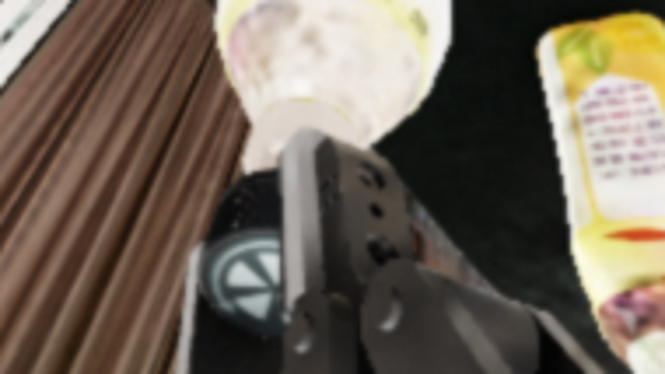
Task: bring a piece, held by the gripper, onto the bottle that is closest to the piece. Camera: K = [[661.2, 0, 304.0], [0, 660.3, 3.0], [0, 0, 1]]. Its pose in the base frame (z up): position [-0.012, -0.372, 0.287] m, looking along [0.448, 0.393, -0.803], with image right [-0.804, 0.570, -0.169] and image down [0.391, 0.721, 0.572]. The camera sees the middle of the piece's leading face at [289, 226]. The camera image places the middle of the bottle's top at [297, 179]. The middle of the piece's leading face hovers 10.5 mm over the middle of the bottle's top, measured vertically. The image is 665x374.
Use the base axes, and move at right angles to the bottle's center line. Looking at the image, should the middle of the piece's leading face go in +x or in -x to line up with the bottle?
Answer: -x

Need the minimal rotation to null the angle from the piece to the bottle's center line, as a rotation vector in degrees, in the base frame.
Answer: [-6, 6, 0]

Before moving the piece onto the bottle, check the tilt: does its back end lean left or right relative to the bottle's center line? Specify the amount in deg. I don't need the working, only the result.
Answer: 0°

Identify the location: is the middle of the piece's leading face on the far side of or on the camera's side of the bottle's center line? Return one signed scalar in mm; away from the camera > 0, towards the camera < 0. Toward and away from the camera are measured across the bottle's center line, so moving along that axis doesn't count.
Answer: +2.5

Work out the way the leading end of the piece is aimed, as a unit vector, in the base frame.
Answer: [0.10, 0.10, -0.99]

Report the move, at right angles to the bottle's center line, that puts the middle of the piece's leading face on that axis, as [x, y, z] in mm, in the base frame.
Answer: [-1.4, -2.1, 0.0]

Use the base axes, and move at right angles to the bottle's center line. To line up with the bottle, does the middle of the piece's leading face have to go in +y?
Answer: no

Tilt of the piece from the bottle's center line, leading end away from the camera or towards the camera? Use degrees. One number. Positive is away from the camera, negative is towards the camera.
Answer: +8
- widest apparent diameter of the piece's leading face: 150 px
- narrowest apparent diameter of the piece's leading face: 108 px
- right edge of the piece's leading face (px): [362, 243]
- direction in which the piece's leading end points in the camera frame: [0.14, -0.45, 0.88]
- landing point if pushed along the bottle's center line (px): [298, 186]
